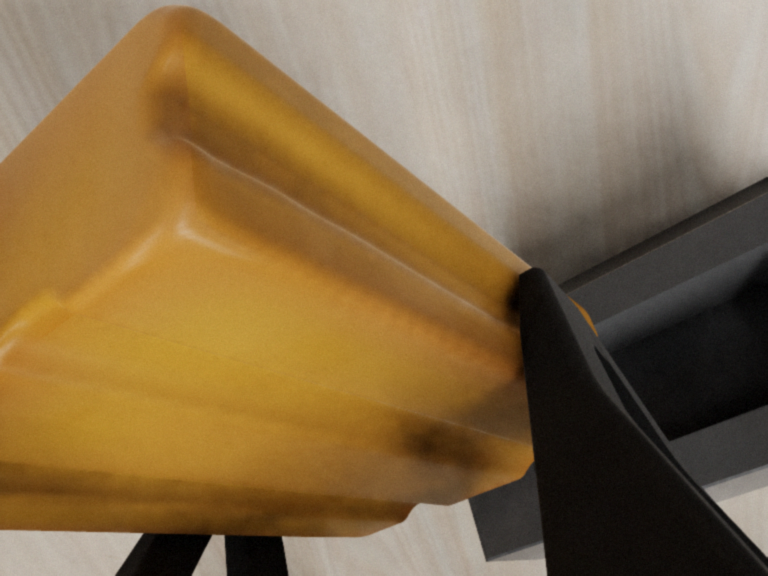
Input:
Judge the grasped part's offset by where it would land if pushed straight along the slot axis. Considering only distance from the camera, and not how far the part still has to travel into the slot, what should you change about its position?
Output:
Move it closer to the camera
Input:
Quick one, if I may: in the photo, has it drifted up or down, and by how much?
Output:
Down, 31.6 mm
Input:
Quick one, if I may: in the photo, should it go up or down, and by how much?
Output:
Up, 31.6 mm
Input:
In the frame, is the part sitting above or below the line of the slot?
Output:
Below
